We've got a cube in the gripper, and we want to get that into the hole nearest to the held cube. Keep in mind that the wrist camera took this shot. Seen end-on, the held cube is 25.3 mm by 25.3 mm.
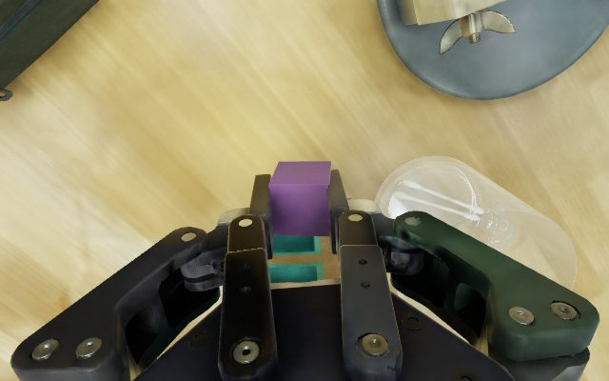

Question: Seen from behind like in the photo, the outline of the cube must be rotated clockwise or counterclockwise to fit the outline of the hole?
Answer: counterclockwise

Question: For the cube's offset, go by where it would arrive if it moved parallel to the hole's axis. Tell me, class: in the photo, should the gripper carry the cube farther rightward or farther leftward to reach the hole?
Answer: It should carry it farther leftward.

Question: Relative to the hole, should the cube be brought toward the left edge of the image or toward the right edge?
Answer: It should be brought toward the left edge.

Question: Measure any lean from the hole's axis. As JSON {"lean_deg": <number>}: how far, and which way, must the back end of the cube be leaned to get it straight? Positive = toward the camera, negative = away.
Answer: {"lean_deg": -4}

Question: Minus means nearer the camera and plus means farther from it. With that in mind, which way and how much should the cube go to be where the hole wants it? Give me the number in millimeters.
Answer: -6.6 mm

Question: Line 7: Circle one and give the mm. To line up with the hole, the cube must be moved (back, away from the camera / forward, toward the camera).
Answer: Forward, toward the camera, 6.6 mm

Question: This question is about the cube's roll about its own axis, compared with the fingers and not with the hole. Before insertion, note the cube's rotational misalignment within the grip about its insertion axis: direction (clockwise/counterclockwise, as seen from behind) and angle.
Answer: Clockwise, 9°

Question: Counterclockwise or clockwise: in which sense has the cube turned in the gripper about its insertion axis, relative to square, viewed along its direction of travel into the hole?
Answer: Clockwise
